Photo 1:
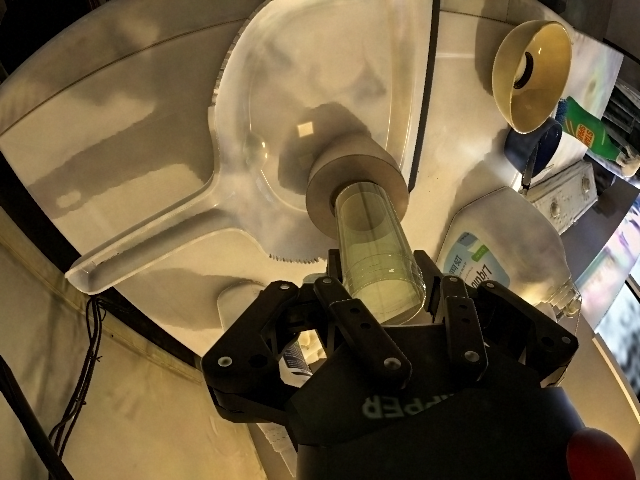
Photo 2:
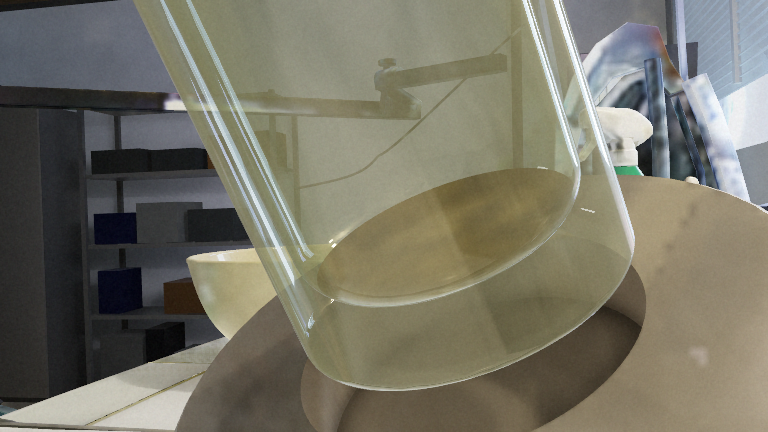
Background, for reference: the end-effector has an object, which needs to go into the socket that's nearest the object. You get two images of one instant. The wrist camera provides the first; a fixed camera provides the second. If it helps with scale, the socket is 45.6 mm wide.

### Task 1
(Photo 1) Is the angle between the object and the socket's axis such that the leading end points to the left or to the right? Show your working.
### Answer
Leading end at [362, 206]
50 mm back along its center line: [372, 245]
If it were straight, that would be at [367, 246]
The difference has a component of 5.2 px to the right
At about 1.54 px/mm, that's 5.2 / 1.54 = 3.4 mm
Its tail end leans asin(3.4 / 50) = 4° that way, so its leading end points to the left
Answer: left

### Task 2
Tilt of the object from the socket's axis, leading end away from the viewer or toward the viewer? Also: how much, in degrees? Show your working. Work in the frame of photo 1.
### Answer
If it were straight, the object would be seen about 32° from end-on
It's seen about 31° from end-on
Its tail end leans 32 - 31 = 1° toward the viewer, so its leading end points away from the viewer
Answer: 1 degree away

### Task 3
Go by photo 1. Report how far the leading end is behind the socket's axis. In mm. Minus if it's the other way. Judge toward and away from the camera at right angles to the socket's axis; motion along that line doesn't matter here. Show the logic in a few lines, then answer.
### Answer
Photo 1: leading end at [362, 206], socket at [357, 203]
Photo 2: leading end at [466, 290], socket at [463, 327]
Let g be the gap along the axis, d the offset away from photo 1's camera, and s the offset to the right in photo 1
s ≈ 3.6 mm
In photo 1 it looks 2.7 mm out along the axis: 0.51 g + 0.86 d - 0.01 s = 2.7
In photo 2 it looks 4.3 mm out along the axis: 0.85 g - 0.11 d + 0.52 s = 4.3
Solving: g = 3.0 mm, d = 1.4 mm
Answer: 1.4

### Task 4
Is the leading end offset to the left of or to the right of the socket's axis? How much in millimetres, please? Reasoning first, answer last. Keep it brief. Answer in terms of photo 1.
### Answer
Leading end at [362, 206], socket at [357, 203]
Gap along the axis ≈ 3.0 mm
Pushed straight in, it lands at [362, 204]
Its miss has a component of 4.5 px to the right
Scale that way ≈ 1.25 px/mm
Offset = 4.5 / 1.25 = 3.6 mm
Answer: 3.6 mm right
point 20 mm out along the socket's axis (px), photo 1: [358, 217]
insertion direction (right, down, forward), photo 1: [0.06, -0.62, 0.78]
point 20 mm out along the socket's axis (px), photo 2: [410, 192]
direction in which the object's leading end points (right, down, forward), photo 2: [0.37, 0.88, 0.31]
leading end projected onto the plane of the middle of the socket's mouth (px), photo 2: [473, 309]

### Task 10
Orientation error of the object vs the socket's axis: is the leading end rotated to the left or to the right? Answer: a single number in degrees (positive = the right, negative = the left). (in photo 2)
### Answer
1
